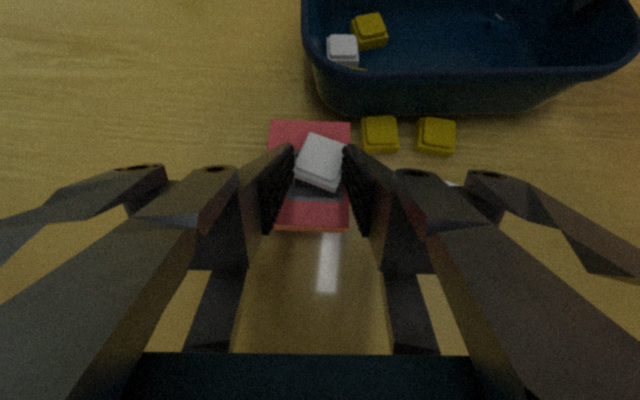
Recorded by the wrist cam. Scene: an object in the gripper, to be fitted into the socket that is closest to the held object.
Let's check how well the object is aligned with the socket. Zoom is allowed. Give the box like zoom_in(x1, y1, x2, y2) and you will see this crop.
zoom_in(270, 120, 370, 220)
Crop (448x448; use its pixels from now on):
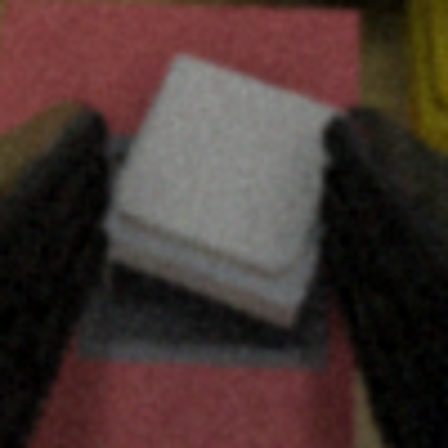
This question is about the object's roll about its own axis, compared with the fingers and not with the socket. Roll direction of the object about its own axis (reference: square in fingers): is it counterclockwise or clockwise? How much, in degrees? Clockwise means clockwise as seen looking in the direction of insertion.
22° clockwise
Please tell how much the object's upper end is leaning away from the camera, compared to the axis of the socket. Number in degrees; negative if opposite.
0
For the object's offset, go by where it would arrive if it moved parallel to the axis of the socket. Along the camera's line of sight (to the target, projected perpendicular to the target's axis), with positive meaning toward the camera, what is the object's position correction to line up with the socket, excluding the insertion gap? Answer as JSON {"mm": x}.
{"mm": 5.1}
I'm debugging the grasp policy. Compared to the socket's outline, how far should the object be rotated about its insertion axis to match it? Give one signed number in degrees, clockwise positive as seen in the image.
-20°
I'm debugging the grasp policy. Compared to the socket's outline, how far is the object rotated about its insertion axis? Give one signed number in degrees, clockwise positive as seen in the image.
20°
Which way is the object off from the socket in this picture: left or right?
right
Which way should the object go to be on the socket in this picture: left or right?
left
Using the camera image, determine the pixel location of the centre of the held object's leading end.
[233, 203]
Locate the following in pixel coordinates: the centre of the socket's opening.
[208, 247]
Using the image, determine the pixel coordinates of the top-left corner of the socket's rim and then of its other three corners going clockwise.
[114, 151], [312, 159], [307, 349], [97, 340]
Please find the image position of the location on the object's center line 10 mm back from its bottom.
[234, 173]
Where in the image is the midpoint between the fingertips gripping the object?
[215, 183]
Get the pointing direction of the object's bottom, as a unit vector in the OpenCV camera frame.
[0.00, 0.27, 0.96]
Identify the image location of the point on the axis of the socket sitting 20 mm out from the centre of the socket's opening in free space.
[204, 190]
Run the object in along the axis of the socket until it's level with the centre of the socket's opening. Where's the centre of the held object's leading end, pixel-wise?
[233, 216]
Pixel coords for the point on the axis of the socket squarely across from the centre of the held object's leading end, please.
[207, 235]
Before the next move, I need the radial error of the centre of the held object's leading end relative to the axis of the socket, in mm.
6.6
